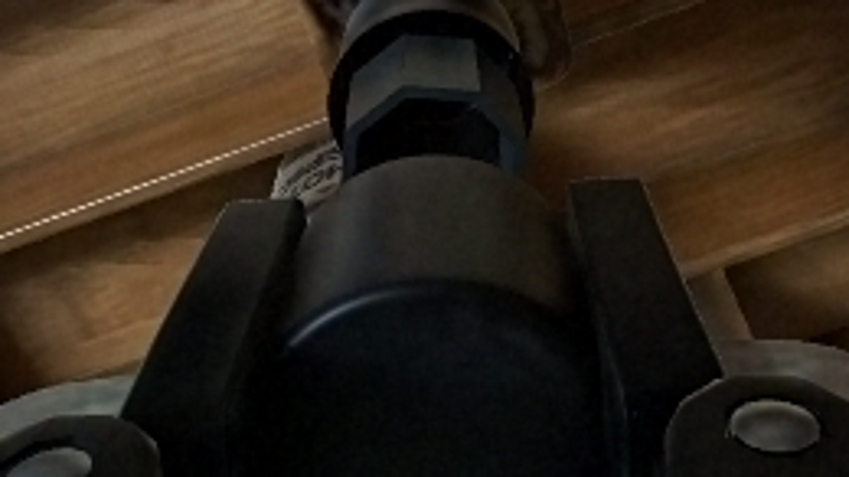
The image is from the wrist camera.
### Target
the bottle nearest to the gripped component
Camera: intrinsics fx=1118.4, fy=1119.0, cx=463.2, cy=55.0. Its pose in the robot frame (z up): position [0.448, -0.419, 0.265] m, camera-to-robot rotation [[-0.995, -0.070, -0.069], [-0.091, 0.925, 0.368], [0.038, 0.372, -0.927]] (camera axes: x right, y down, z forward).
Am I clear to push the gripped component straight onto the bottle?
No. Move the gripped component 1.6 mm away from the viewer. Then push it straight on.
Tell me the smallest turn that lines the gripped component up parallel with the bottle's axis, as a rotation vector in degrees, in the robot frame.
[0, -1, 0]
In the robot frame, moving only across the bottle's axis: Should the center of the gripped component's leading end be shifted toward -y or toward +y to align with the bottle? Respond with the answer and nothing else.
+y
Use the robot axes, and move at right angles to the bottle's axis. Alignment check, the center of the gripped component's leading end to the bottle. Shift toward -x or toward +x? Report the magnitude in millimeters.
-x, 0.2 mm
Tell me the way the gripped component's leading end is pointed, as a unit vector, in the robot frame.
[-0.02, 0.00, -1.00]
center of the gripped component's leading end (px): [436, 283]
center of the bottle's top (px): [433, 171]
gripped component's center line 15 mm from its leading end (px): [435, 391]
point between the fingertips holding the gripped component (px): [441, 284]
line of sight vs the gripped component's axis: 33.4 degrees
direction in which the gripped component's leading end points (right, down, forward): [-0.02, -0.37, 0.93]
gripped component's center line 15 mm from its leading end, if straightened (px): [439, 391]
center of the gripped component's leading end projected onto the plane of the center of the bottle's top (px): [433, 159]
